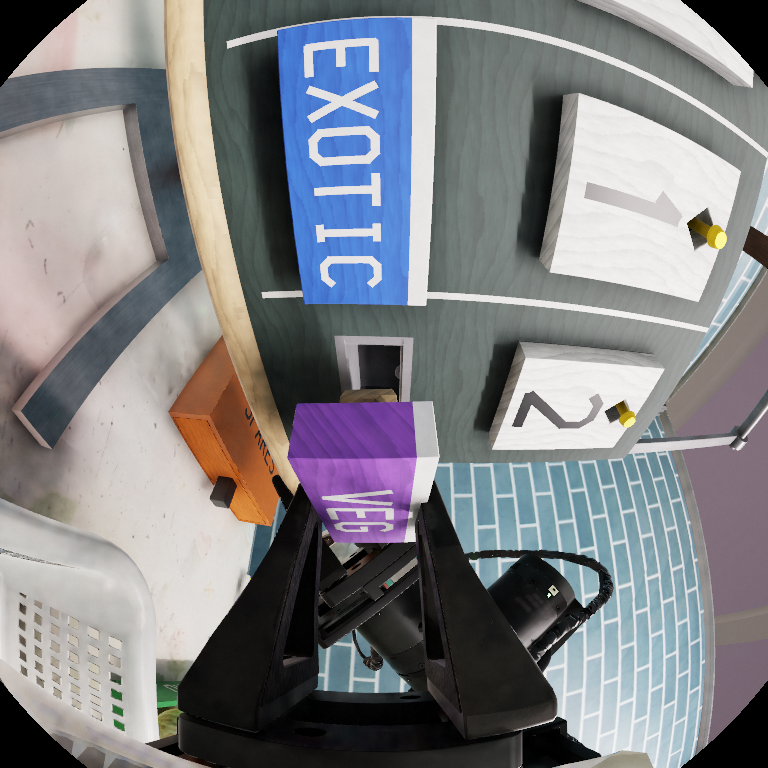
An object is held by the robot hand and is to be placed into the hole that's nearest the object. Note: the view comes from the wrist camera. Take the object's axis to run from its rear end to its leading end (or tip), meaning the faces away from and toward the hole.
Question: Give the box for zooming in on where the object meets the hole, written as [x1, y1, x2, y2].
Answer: [280, 280, 540, 540]
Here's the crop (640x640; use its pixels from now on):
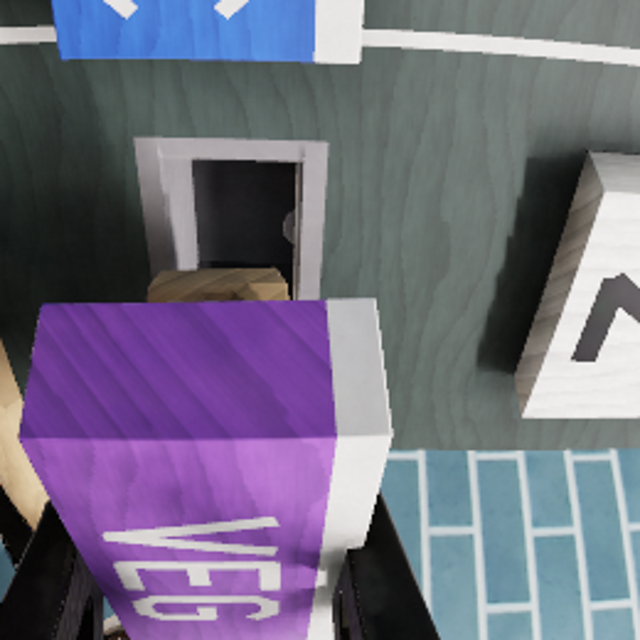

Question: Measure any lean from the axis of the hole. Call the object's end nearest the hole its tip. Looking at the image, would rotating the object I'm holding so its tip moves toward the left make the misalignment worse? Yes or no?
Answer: Yes

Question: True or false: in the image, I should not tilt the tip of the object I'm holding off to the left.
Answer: True

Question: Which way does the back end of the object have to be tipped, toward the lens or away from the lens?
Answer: Toward the lens

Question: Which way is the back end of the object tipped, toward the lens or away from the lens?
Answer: Away from the lens

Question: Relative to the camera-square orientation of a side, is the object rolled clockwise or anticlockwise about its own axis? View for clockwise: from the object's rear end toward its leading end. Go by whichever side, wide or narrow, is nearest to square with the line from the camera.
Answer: Anticlockwise

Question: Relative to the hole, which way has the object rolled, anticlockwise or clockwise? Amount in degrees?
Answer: 0 degrees

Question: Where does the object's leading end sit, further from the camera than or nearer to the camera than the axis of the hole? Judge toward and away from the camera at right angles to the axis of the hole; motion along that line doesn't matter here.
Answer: Further

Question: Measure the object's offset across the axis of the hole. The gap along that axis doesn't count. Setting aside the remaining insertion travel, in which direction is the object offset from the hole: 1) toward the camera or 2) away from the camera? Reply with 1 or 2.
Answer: 2
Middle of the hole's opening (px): (234, 264)
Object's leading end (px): (224, 348)
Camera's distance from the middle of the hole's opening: 13.3 cm
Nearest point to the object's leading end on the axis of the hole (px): (225, 340)
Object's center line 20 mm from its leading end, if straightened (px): (212, 460)
